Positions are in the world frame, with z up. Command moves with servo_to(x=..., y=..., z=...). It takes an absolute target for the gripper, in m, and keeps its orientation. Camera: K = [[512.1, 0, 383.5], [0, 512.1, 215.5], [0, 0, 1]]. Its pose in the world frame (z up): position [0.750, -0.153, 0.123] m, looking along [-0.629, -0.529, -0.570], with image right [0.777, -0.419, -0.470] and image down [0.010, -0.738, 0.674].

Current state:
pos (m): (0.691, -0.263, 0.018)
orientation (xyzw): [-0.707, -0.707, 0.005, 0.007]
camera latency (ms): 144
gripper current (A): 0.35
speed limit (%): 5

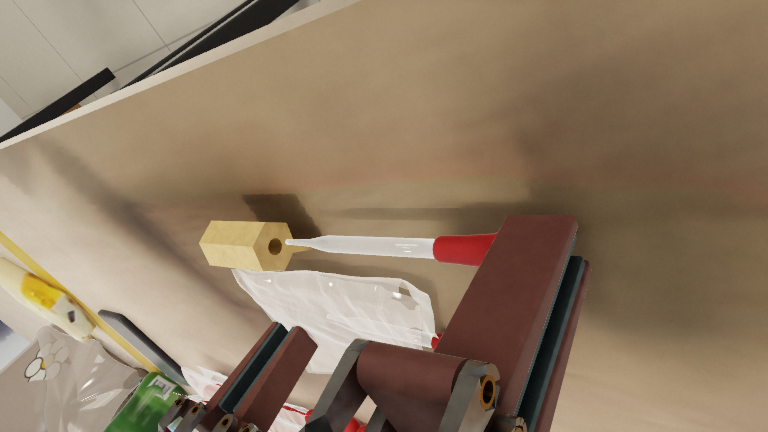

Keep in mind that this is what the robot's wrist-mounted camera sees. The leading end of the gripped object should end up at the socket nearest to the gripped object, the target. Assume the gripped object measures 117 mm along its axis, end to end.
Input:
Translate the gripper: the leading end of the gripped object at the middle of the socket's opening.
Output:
servo_to(x=0.685, y=-0.263, z=0.021)
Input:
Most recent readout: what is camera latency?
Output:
144 ms
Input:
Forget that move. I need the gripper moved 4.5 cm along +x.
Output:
servo_to(x=0.736, y=-0.263, z=0.018)
